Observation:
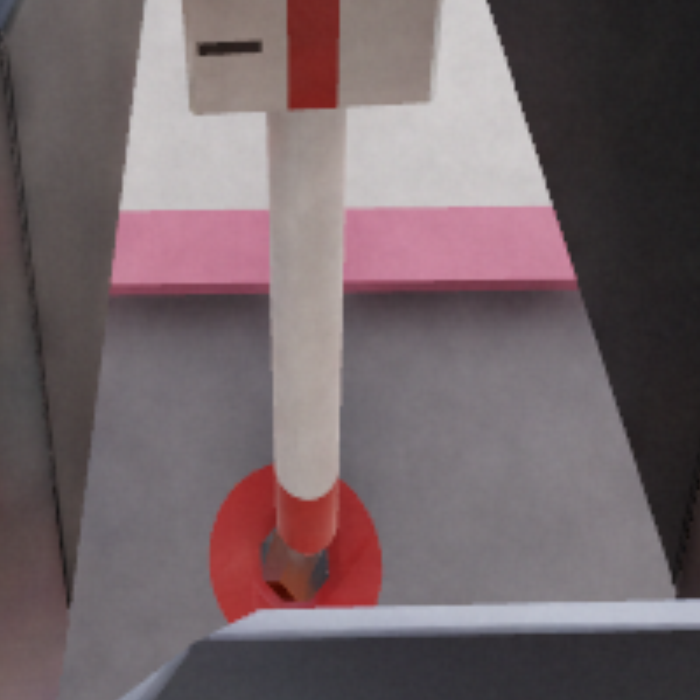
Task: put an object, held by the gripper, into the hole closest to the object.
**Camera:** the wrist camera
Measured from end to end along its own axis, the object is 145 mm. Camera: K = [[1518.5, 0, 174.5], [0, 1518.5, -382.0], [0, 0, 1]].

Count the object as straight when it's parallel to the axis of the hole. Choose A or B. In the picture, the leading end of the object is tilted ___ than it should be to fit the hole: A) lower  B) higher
A
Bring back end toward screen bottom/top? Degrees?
Toward screen bottom, 15°
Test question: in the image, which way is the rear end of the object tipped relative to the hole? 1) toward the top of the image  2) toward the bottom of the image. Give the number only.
1
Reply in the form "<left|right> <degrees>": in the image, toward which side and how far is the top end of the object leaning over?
left 4
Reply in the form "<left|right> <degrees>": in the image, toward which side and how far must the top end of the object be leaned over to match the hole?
right 4
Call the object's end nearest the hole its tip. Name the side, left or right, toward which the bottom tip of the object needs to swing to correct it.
left
